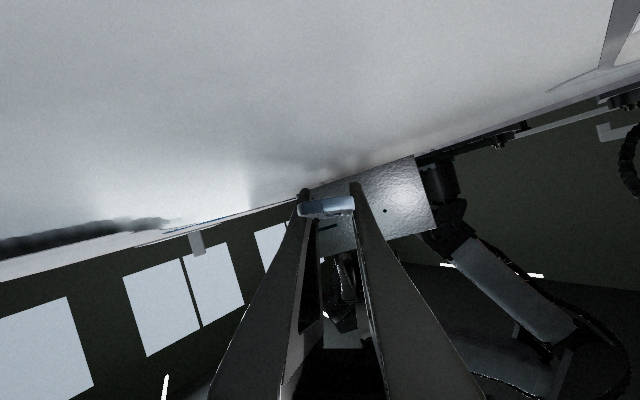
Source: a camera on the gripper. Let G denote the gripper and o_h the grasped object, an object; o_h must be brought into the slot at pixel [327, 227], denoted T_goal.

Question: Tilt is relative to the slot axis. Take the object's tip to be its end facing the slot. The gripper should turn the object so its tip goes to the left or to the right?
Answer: So the tip goes to the right.

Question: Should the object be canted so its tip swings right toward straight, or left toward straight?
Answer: Right

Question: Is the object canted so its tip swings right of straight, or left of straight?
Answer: Left

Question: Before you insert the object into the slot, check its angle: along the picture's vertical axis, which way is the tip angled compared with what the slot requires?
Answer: Down

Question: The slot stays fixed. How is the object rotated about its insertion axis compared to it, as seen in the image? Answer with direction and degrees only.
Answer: clockwise 9 degrees

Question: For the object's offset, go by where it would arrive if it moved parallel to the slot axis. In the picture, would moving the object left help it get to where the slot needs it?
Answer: Yes

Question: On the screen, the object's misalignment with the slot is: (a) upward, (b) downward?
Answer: (a) upward

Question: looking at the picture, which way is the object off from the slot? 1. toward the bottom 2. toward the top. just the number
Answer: 2
